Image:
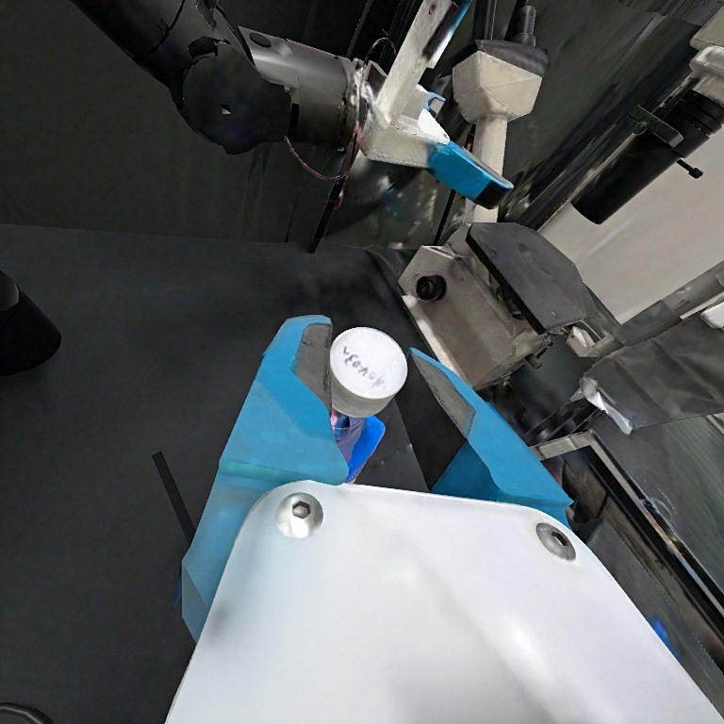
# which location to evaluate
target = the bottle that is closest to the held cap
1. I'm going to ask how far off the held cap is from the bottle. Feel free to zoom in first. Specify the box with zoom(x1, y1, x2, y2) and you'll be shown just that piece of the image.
zoom(270, 300, 430, 460)
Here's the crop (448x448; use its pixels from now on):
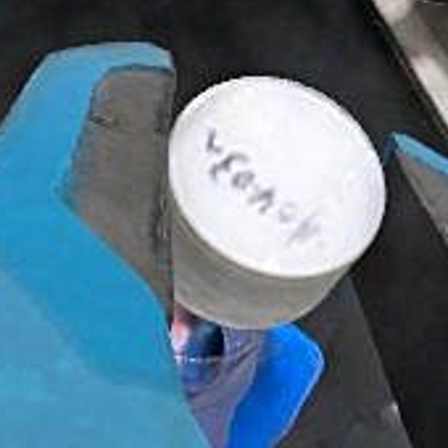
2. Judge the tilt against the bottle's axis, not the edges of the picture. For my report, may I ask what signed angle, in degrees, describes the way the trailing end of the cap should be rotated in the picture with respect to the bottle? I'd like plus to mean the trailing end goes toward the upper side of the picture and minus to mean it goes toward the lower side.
+3.2°
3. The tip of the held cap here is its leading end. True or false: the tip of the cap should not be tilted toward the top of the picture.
True
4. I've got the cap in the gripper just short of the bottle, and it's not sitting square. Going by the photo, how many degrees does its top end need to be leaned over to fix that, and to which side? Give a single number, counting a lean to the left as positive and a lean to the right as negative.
-4.6°
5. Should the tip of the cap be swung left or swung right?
It should be swung left.
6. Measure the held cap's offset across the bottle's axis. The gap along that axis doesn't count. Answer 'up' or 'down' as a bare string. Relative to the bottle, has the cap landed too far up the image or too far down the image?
up
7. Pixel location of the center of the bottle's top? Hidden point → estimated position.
(199, 284)
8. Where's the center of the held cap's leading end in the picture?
(244, 227)
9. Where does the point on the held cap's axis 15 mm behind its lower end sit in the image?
(266, 192)
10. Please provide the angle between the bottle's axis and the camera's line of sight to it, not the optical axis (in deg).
28.6
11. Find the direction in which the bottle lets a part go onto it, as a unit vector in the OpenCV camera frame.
[-0.35, 0.51, 0.79]
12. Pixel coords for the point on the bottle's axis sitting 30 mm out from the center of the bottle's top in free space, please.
(250, 217)
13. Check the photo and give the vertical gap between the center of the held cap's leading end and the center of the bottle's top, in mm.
16
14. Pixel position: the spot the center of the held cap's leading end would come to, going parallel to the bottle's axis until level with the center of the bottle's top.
(218, 260)
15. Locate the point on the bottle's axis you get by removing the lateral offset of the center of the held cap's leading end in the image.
(224, 252)
